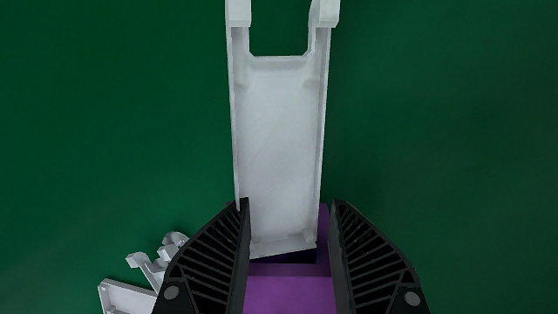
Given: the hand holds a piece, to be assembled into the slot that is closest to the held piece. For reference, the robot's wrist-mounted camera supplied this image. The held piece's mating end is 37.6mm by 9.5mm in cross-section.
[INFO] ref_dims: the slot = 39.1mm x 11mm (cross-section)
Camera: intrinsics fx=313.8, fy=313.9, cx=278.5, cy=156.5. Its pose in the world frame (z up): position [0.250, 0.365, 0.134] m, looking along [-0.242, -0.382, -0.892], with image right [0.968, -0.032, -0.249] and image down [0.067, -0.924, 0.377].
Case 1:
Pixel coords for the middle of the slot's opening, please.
(276,255)
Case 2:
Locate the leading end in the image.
(278,247)
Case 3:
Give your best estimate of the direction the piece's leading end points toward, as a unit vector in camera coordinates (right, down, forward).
[-0.01, 0.92, 0.40]
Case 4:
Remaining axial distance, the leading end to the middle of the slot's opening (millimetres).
3.9 mm
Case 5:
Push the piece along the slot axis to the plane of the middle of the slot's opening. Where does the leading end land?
(278,254)
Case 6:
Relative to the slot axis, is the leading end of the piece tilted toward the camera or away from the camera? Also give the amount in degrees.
0°
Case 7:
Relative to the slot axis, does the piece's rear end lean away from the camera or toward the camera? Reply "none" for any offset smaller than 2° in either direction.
none
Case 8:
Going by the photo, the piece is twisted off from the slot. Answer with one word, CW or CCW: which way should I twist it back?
CW
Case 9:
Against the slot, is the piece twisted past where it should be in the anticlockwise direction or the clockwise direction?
anticlockwise
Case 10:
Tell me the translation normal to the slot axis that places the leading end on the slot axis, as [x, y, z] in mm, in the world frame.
[-0.8, 0.0, 1.0]
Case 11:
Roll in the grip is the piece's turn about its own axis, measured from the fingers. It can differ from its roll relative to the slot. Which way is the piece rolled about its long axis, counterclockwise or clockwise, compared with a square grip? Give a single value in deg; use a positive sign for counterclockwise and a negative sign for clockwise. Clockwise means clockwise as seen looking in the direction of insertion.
17
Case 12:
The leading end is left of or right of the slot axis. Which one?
Right
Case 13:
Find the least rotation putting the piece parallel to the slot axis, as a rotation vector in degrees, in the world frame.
[0, 0, 0]
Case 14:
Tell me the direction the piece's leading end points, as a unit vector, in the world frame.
[-0.04, -1.00, -0.01]
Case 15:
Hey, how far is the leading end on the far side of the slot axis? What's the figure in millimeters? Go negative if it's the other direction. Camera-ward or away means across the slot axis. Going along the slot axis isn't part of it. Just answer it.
0.8
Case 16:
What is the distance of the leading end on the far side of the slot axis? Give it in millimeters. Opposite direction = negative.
0.8
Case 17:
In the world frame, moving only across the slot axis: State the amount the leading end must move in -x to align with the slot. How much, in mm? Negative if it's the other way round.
0.8
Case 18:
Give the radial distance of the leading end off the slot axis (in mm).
1.3 mm
